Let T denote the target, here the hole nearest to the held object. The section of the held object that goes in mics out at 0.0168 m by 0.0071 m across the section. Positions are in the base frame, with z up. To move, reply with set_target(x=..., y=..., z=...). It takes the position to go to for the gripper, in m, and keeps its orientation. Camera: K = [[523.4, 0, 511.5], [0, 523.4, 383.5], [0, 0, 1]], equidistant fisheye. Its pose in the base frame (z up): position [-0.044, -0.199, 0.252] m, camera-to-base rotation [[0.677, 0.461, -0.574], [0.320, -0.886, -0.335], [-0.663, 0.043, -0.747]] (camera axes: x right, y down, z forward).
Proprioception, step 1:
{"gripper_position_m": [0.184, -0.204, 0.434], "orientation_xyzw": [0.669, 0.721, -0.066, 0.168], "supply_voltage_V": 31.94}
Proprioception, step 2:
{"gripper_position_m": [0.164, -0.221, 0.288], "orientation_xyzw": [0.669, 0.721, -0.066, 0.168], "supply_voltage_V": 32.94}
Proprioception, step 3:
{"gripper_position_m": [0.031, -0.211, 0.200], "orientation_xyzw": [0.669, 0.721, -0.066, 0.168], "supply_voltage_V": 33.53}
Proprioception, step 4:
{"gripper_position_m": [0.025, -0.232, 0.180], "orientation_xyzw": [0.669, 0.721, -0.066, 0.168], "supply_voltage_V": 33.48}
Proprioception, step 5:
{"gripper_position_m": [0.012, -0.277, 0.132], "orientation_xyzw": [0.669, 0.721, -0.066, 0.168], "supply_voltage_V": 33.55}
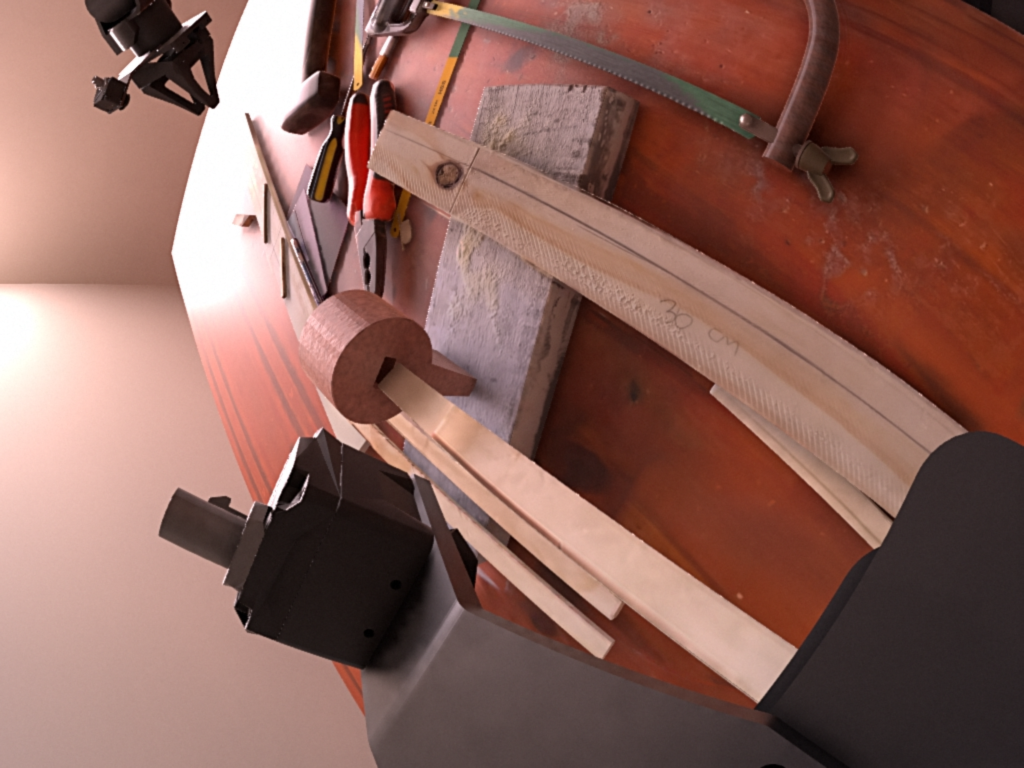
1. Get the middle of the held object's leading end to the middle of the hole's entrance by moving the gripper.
set_target(x=0.011, y=-0.275, z=0.136)
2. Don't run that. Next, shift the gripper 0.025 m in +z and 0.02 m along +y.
set_target(x=0.012, y=-0.257, z=0.157)
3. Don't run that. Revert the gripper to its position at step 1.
set_target(x=0.184, y=-0.204, z=0.434)
